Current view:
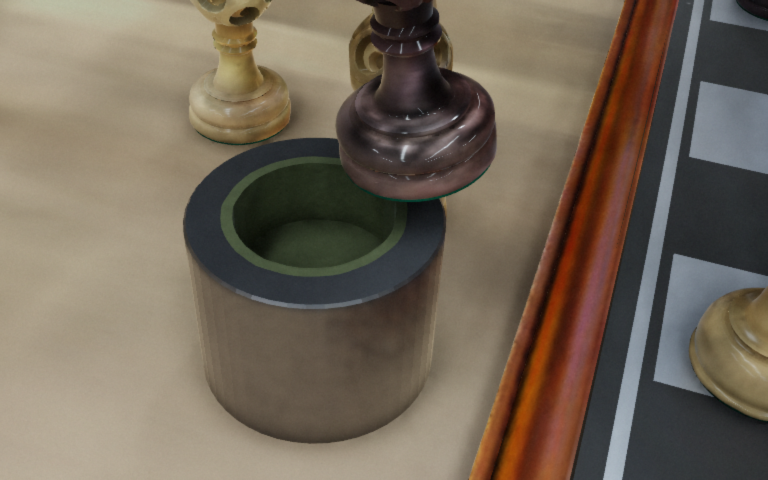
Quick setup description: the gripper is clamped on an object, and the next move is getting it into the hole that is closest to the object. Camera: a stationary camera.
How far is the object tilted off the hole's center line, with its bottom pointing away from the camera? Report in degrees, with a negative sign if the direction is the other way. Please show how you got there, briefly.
If it were straight, the object would be seen about 54° from end-on
It's seen about 52° from end-on
Its back end leans 54 - 52 = 2° towards the camera, so its bottom points away from the camera
=> 2

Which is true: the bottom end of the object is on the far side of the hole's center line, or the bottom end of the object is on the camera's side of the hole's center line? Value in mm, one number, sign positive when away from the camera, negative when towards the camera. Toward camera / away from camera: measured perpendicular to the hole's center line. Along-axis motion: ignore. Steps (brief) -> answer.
Bottom at [419, 152], hole at [315, 212]
Gap along the axis ≈ 11.1 mm
Pushed straight in, it lands at [416, 196]
Its miss has a component of 19.0 px away from the camera
Scale that way ≈ 3.17 px/mm
Offset = 19.0 / 3.17 = 6.0 mm
=> 6.0

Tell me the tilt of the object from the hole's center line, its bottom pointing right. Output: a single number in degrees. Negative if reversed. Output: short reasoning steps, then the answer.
Bottom at [419, 152]
30 mm back along its center line: [405, 15]
If it were straight, that would be at [430, 12]
The difference has a component of 25.3 px left
At about 5.78 px/mm, that's 25.3 / 5.78 = 4.4 mm
Its back end leans asin(4.4 / 30) = 8° that way, so its bottom points right
=> 8
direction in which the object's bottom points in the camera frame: [0.11, 0.72, 0.68]
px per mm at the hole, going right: 5.1
